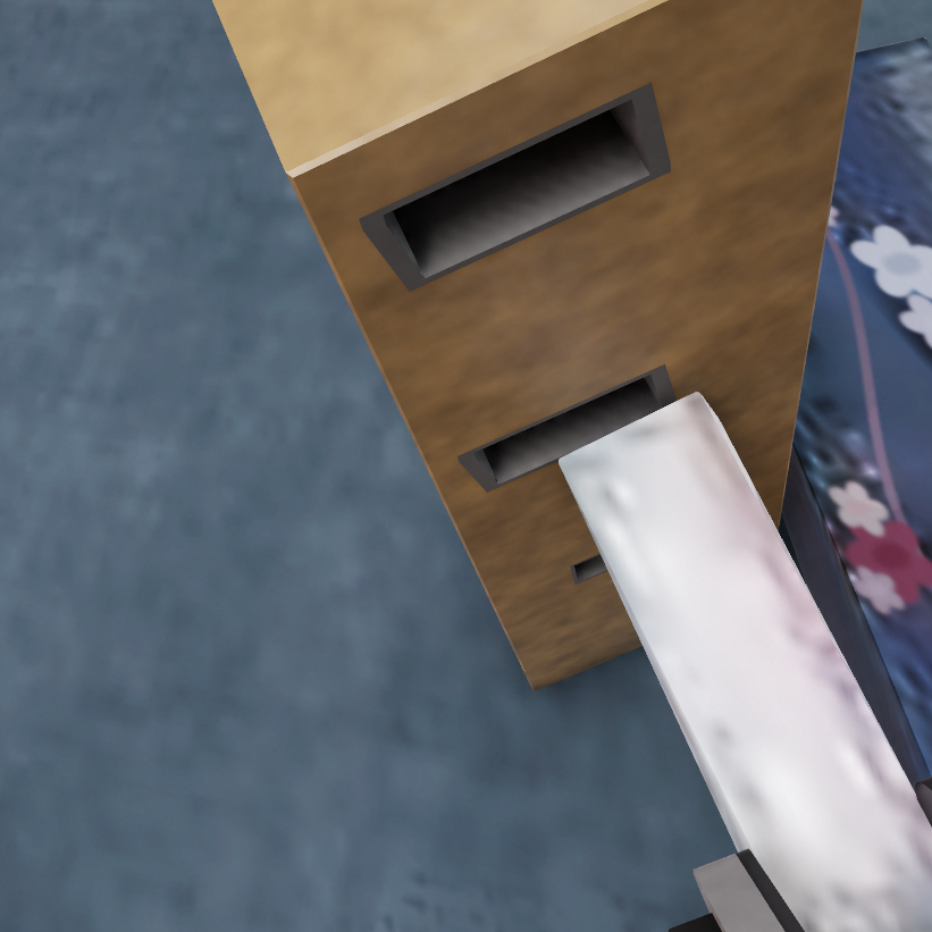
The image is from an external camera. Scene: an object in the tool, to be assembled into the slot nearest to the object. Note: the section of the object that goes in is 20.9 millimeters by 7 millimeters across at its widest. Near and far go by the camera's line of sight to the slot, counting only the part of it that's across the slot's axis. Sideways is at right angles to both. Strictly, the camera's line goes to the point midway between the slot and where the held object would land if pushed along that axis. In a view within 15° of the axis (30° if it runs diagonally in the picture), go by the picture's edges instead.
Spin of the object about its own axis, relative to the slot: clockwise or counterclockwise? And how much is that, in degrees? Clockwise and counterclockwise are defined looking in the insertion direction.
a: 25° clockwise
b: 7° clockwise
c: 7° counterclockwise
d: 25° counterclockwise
c
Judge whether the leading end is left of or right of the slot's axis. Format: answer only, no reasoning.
right
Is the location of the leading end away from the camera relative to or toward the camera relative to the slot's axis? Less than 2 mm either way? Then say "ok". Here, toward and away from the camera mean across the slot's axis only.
away
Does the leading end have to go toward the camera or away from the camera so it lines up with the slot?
toward
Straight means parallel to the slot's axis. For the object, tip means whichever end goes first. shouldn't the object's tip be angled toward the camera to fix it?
no
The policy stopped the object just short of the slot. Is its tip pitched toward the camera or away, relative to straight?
Its tip is pitched toward the camera.
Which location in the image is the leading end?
[631, 430]
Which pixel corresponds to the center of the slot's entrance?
[570, 431]
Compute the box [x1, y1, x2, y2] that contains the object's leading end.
[557, 391, 704, 465]
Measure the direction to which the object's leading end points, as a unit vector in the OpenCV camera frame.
[-0.35, -0.89, 0.31]
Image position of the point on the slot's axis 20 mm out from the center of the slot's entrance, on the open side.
[638, 563]
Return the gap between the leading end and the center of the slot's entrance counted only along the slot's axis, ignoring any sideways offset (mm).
1.2 mm
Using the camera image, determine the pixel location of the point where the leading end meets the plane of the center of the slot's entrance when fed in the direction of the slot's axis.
[627, 423]
